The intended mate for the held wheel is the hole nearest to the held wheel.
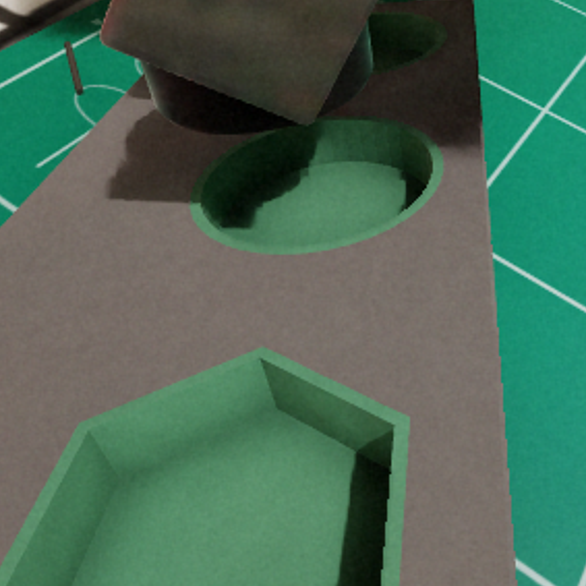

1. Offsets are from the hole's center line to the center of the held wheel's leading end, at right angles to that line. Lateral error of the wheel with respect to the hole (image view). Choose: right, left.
Left
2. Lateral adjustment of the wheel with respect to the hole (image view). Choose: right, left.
Right
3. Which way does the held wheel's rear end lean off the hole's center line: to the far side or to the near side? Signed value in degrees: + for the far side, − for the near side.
1
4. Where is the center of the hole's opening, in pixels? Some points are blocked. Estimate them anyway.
(317,174)
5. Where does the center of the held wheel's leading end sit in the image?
(267,86)
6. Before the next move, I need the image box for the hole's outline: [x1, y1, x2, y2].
[201, 119, 432, 246]
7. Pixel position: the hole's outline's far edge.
(304,124)
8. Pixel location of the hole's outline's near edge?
(335,240)
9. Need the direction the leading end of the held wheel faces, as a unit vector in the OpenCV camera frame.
[0.10, 0.82, 0.57]
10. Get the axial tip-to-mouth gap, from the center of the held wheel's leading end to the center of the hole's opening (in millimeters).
12.4 mm
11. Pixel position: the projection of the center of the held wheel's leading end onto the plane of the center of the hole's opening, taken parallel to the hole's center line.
(290,178)
